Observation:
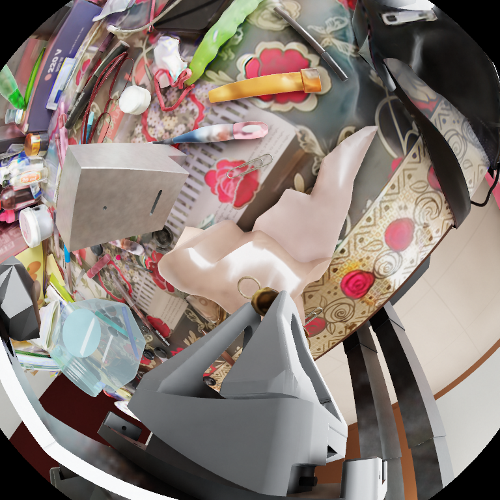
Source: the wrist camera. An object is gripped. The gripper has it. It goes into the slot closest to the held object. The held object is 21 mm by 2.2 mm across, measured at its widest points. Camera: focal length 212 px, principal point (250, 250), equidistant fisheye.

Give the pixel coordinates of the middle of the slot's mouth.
(155, 203)
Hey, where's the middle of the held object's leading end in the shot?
(239, 279)
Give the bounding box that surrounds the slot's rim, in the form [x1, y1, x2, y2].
[149, 189, 162, 215]
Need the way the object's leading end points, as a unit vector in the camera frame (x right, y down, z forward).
[-0.76, -0.65, 0.09]
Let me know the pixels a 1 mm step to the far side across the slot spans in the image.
0.8
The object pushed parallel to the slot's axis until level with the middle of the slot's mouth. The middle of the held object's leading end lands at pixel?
(158, 202)
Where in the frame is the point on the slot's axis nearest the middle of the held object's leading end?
(237, 281)
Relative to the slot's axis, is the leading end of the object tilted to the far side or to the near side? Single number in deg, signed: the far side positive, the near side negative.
-4
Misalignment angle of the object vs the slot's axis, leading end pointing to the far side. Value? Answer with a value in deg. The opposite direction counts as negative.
-4
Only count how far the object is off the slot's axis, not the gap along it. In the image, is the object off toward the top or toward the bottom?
Top
